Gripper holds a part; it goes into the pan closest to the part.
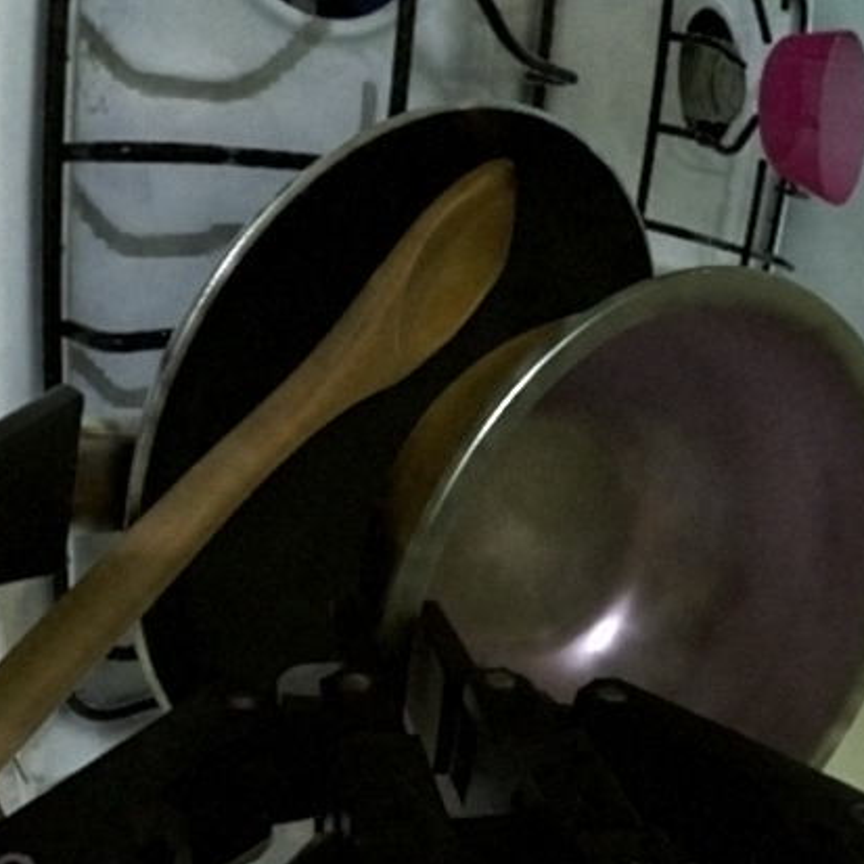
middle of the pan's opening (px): (466, 481)
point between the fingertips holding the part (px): (381, 641)
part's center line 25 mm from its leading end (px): (572, 559)
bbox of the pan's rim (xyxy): [135, 112, 656, 772]
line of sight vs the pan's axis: 55 degrees
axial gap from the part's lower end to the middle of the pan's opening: 34.6 mm
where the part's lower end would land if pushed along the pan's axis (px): (459, 493)
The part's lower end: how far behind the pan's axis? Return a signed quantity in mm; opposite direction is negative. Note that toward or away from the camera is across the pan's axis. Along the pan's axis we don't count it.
-0.4
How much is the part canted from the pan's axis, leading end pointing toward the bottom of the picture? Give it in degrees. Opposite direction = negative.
0
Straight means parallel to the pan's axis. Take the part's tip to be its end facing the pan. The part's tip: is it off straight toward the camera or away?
Away, by 25°.
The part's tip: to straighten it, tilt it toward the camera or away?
Toward, by 25°.
